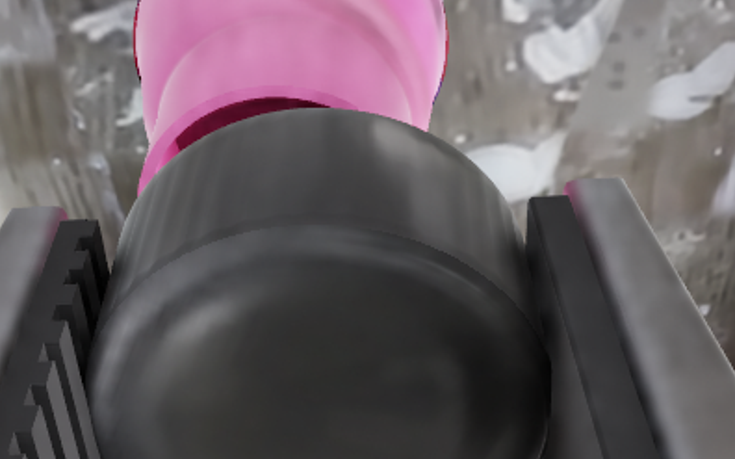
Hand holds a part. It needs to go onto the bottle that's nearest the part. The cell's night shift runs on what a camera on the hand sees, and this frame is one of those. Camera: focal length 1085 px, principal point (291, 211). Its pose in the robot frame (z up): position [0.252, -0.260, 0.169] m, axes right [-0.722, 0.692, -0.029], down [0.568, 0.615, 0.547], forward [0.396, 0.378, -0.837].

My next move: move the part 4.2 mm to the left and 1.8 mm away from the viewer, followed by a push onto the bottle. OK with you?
Yes. It's already straight, so go ahead.
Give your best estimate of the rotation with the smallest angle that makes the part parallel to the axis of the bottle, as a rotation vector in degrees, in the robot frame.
[-1, 0, 0]
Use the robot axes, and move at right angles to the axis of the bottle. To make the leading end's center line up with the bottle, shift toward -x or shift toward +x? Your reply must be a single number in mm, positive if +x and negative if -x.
4.2
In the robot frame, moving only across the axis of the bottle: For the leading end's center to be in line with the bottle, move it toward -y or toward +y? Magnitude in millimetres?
-y, 1.7 mm
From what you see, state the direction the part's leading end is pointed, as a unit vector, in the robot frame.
[0.00, 0.01, -1.00]
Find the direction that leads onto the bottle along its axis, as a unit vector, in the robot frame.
[0.00, 0.00, -1.00]
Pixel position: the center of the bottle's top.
(278, 212)
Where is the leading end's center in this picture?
(320, 288)
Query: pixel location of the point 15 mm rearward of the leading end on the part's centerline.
(318, 407)
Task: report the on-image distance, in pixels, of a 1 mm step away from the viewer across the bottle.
8.5
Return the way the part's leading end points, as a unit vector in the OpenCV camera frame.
[0.03, -0.54, 0.84]
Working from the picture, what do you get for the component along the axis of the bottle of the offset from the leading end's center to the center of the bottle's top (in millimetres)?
14.3 mm
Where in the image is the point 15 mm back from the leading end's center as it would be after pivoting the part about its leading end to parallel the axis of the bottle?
(319, 408)
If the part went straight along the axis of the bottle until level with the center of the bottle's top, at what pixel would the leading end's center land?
(321, 199)
